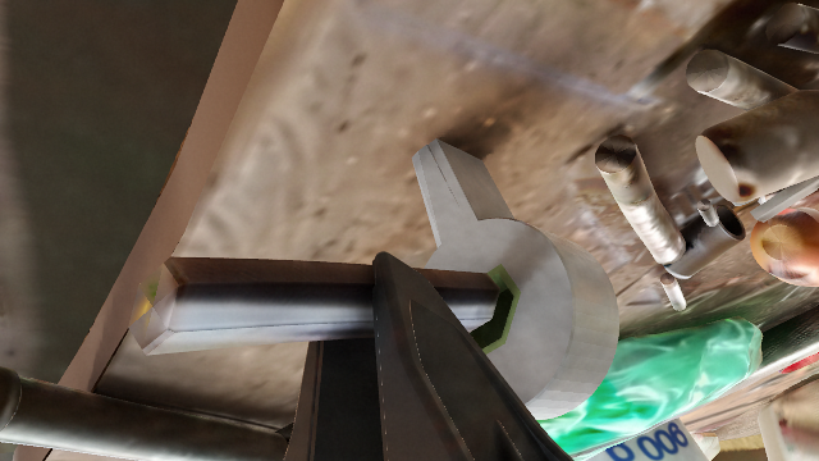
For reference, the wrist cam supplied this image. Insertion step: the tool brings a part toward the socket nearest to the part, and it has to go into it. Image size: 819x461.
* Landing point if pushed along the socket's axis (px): [485, 304]
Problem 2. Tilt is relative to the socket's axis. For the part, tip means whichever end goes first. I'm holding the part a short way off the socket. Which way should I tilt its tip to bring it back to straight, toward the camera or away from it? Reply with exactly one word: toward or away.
toward
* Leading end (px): [480, 302]
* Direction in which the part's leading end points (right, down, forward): [0.59, 0.07, 0.80]
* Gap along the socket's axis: 2.2 mm
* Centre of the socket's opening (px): [484, 314]
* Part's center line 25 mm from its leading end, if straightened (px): [410, 286]
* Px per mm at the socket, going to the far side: 3.4
